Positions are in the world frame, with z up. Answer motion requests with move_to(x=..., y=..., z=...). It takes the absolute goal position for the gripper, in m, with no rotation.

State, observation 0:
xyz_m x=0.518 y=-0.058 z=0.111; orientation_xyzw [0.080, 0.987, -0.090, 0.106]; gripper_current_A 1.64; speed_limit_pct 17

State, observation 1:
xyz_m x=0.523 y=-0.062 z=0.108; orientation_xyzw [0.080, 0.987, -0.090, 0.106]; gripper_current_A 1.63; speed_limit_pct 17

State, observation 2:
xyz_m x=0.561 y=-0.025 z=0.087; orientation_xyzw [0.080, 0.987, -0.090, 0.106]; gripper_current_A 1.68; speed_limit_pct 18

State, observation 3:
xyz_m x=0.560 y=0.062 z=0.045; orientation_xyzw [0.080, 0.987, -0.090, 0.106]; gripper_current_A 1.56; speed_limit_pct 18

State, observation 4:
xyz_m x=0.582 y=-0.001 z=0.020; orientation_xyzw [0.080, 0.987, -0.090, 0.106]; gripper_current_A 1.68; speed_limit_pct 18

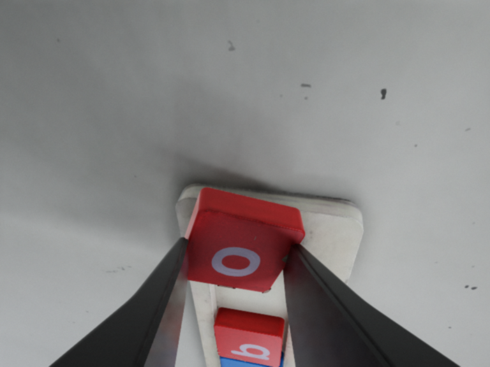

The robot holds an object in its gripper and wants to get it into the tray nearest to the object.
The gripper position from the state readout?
x=0.582 y=-0.001 z=0.020
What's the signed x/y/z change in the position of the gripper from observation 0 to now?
x=0.064 y=0.057 z=-0.091
